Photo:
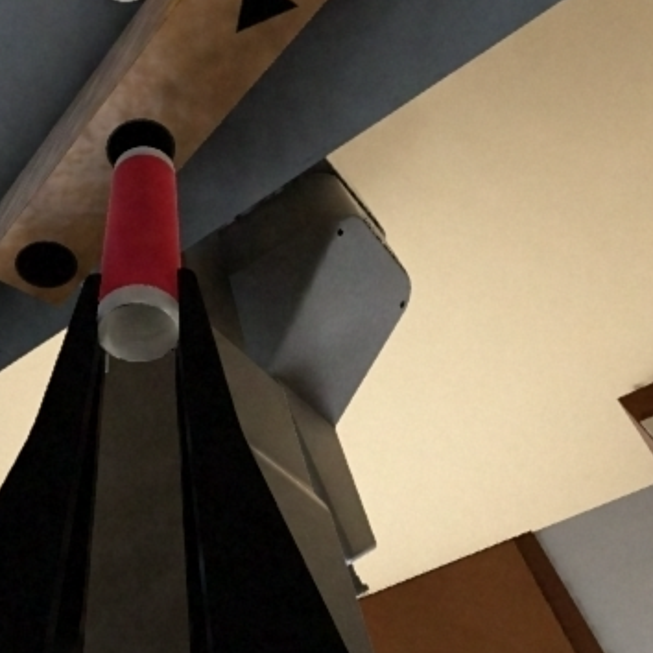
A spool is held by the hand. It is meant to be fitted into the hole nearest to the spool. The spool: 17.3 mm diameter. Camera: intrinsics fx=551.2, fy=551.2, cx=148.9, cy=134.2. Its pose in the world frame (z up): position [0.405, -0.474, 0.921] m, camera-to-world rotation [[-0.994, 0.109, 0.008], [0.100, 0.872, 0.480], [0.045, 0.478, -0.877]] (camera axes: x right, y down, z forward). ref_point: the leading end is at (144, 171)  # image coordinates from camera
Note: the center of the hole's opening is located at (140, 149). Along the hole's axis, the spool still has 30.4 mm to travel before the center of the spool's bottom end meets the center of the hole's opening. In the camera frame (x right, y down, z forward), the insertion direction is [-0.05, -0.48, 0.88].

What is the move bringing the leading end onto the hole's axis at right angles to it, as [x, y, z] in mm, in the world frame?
[1.2, 10.4, 0.0]

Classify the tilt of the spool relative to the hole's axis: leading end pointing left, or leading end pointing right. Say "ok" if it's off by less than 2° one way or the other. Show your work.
Leading end at (144, 171)
50 mm back along its center line: (139, 304)
If it were straight, that would be at (153, 304)
The difference has a component of 13.9 px left
At about 4.96 px/mm, that's 13.9 / 4.96 = 2.8 mm
Its rear end leans asin(2.8 / 50) = 3° that way, so its leading end points right
Final answer: right

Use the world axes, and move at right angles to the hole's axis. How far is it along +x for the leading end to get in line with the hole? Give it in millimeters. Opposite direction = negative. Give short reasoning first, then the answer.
Move right ≈ -0.6 mm, along [-1.00, 0.05, 0.00]
Move to the far side ≈ 10.4 mm, along [0.05, 1.00, 0.00]
x: -0.6 × -1.0 + 10.4 × 0.05 = 1.1 mm
Final answer: 1.1

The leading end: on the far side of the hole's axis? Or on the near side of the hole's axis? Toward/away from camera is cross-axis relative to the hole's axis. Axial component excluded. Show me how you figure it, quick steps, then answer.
Leading end at (144, 171), hole at (140, 149)
Gap along the axis ≈ 30.4 mm
Pushed straight in, it lands at (140, 122)
Its miss has a component of 27.3 px to the near side
Scale that way ≈ 2.62 px/mm
Offset = 27.3 / 2.62 = 10.4 mm
Final answer: near side

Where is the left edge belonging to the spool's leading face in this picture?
(114, 172)

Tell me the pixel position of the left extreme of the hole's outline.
(109, 151)
